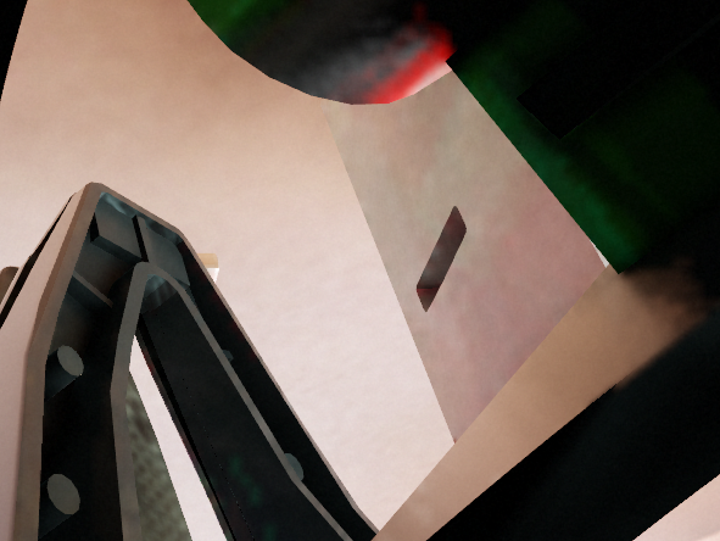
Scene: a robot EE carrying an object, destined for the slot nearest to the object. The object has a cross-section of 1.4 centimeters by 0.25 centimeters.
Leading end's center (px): x=216, y=268
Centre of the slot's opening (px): x=440, y=260
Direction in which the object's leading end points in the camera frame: [0.96, 0.04, 0.27]
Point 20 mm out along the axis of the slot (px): x=279, y=270
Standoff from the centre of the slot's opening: 27.5 mm
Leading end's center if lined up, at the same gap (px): x=215, y=273
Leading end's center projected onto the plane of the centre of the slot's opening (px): x=442, y=256

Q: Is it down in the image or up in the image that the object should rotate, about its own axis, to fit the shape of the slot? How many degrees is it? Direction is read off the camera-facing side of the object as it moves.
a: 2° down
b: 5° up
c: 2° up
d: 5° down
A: a

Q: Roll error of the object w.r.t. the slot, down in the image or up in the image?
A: Up

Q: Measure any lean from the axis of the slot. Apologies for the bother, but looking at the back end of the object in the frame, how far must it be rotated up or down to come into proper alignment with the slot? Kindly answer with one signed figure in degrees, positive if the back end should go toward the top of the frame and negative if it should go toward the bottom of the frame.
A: -3°

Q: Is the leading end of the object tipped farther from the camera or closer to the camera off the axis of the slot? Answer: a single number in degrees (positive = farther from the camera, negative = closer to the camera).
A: -2
